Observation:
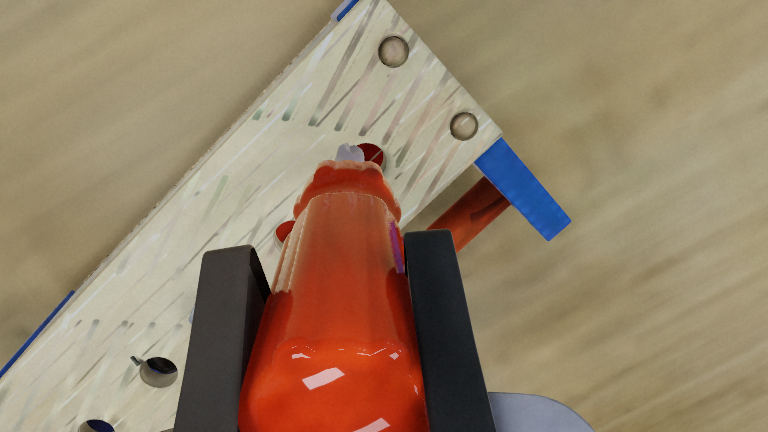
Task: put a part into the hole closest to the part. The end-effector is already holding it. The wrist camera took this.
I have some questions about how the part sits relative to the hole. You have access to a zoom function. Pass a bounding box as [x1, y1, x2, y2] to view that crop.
[260, 90, 410, 240]
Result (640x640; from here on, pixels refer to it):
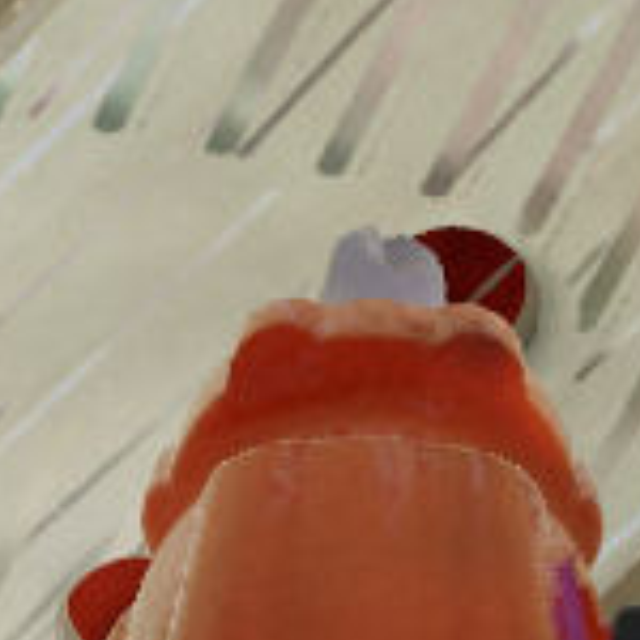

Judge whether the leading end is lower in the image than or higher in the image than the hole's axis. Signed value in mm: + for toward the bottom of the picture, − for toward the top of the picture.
-8.0

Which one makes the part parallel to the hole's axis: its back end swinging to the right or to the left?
Right

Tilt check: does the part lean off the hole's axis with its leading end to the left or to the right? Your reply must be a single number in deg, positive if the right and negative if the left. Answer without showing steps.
3.4

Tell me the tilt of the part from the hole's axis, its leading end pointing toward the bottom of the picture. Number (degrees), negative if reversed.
-0.7

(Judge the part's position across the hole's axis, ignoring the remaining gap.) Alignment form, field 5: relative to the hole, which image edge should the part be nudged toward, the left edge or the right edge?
Right edge

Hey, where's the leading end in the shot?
(379, 254)

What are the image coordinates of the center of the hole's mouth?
(452, 310)

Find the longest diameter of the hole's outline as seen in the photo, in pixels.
170 px

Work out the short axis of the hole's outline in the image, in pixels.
163 px

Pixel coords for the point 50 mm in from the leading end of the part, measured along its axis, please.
(377, 459)

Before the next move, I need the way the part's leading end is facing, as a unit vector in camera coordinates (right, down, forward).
[-0.06, -0.36, 0.93]

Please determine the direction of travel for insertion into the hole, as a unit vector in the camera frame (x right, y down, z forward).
[-0.11, -0.35, 0.93]

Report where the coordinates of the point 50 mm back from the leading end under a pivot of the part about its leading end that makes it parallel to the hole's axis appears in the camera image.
(425, 448)

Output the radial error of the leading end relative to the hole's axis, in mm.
10.5 mm
